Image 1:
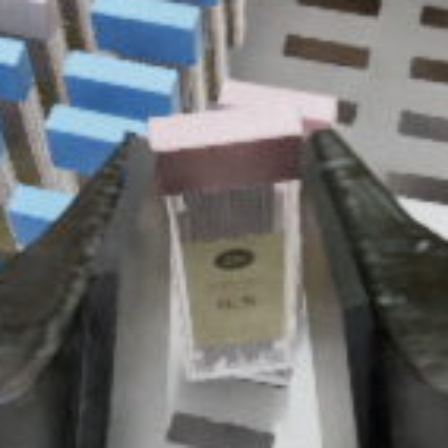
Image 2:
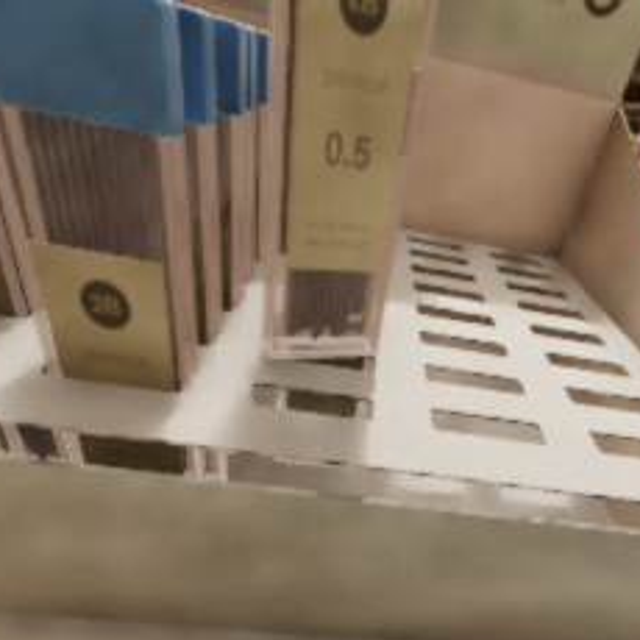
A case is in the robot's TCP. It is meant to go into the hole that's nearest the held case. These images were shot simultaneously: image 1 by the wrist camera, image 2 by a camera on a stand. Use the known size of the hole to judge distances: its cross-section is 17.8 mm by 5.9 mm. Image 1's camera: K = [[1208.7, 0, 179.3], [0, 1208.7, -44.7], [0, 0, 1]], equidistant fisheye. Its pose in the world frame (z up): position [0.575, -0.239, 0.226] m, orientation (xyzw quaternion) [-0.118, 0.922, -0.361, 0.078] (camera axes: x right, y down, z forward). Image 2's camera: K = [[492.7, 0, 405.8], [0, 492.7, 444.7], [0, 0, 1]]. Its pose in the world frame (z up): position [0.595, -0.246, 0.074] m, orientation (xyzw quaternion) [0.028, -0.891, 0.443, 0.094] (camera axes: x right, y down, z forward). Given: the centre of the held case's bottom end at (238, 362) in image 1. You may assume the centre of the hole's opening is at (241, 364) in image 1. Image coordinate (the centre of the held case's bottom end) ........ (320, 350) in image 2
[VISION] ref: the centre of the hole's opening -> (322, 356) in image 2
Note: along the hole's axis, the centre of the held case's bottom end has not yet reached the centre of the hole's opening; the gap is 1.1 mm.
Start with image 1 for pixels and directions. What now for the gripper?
Turn the case 21° clockwise, as seen from its upper end. Then guide it straight in.
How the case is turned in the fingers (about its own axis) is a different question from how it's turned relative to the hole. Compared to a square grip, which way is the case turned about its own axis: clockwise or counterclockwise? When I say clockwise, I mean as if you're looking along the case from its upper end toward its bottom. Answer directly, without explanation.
Counterclockwise
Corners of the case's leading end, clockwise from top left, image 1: (184, 353), (289, 340), (294, 370), (187, 383)
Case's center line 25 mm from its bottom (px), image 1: (235, 300)
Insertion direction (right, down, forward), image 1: [0.06, 0.68, 0.73]
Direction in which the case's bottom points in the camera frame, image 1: [0.06, 0.66, 0.75]
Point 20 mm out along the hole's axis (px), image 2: (335, 230)
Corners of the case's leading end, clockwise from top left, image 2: (261, 342), (366, 341), (377, 357), (268, 360)
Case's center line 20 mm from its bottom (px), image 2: (333, 223)
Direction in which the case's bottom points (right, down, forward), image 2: [-0.20, 0.77, 0.61]
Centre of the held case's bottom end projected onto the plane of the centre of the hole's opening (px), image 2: (320, 356)
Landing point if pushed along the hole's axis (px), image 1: (239, 364)
